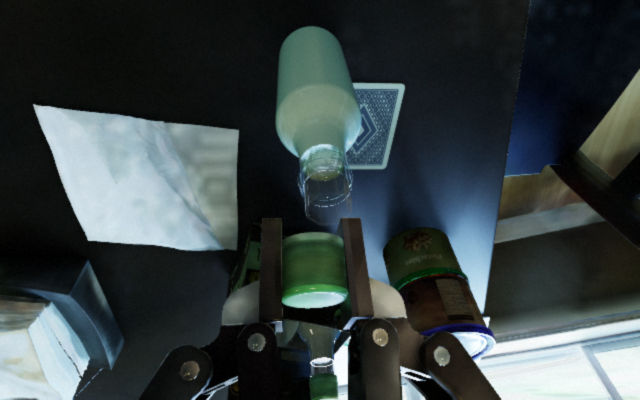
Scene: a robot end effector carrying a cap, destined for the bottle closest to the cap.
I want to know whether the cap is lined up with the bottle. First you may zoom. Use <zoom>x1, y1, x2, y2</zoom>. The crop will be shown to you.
<zoom>220, 150, 420, 350</zoom>
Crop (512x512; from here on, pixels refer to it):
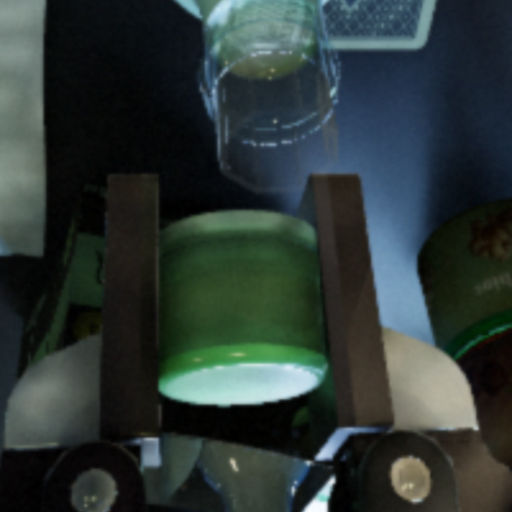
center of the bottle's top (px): (278, 152)
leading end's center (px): (234, 245)
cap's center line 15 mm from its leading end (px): (239, 345)
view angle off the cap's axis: 67°
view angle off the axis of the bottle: 46°
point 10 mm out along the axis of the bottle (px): (283, 197)
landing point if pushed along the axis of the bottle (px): (229, 156)
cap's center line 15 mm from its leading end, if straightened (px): (239, 332)
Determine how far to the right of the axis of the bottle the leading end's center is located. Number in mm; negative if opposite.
-8
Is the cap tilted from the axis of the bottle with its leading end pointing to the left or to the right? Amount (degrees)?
right, 1°
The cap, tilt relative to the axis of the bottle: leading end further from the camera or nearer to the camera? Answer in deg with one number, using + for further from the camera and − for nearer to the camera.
-16
